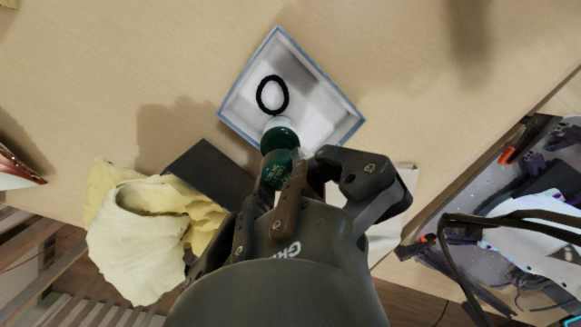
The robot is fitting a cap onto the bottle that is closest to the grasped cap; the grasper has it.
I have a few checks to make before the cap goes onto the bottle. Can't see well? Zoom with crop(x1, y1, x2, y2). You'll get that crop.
crop(240, 120, 340, 220)
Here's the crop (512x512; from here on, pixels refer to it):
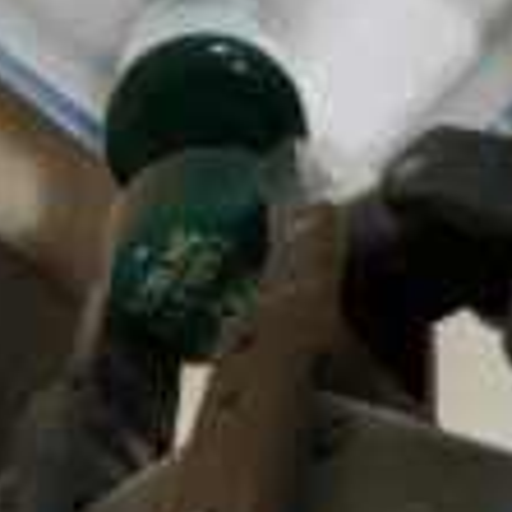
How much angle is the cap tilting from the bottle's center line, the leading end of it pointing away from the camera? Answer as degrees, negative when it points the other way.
-10.8
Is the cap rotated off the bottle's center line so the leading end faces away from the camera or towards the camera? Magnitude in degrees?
towards, 10.8 degrees
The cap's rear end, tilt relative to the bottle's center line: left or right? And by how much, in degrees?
right, 9.0 degrees
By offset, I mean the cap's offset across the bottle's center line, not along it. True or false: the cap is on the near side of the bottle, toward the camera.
False
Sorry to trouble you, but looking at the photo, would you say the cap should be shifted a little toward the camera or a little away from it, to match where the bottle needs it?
toward
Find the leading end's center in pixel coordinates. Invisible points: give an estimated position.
(205, 233)
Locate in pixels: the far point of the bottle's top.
(205, 244)
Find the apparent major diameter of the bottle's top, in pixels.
142 px
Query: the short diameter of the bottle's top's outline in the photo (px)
131 px
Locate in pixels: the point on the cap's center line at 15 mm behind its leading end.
(218, 282)
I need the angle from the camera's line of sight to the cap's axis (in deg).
37.8 degrees
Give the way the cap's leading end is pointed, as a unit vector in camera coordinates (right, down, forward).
[-0.20, -0.58, 0.79]
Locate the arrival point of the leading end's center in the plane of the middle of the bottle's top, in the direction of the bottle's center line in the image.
(206, 188)
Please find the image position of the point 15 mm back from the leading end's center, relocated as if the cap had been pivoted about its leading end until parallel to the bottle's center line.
(205, 269)
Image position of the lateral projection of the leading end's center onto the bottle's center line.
(205, 224)
